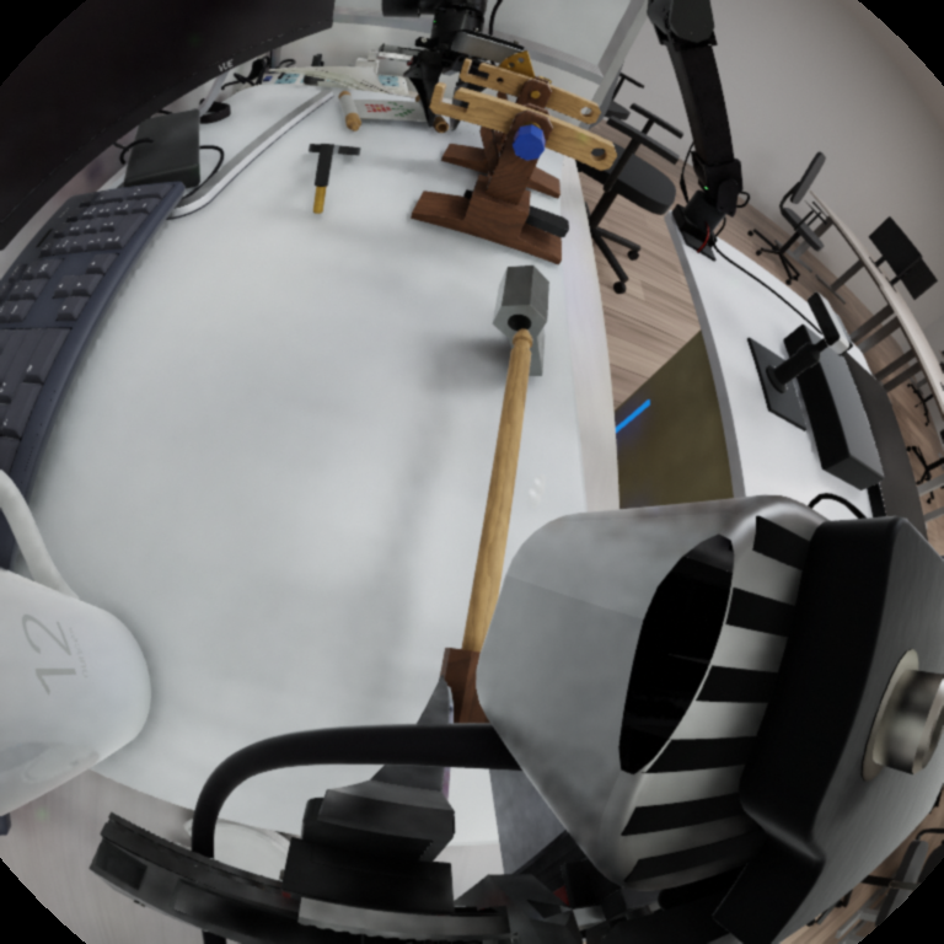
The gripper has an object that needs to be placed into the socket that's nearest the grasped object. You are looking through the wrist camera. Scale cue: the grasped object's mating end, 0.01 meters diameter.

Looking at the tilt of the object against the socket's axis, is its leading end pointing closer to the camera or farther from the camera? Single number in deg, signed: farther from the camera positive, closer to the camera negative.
1
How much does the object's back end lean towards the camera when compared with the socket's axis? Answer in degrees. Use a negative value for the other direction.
1
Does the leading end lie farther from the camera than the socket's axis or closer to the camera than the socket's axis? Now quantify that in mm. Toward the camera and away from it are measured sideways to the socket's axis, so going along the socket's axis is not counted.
2.4 mm closer
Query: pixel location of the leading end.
(523, 332)
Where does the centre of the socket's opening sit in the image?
(519, 323)
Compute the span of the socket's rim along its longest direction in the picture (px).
24
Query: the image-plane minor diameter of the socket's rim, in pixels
17
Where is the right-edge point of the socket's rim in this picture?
(531, 324)
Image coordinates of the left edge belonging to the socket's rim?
(507, 321)
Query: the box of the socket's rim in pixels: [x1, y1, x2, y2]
[507, 314, 531, 331]
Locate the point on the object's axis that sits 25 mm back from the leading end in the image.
(518, 368)
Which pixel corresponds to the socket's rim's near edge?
(520, 314)
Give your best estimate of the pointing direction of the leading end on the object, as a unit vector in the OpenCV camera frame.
[0.17, -0.88, 0.44]
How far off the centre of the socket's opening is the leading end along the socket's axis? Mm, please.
9.3 mm
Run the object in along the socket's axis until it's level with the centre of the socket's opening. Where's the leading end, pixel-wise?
(525, 320)
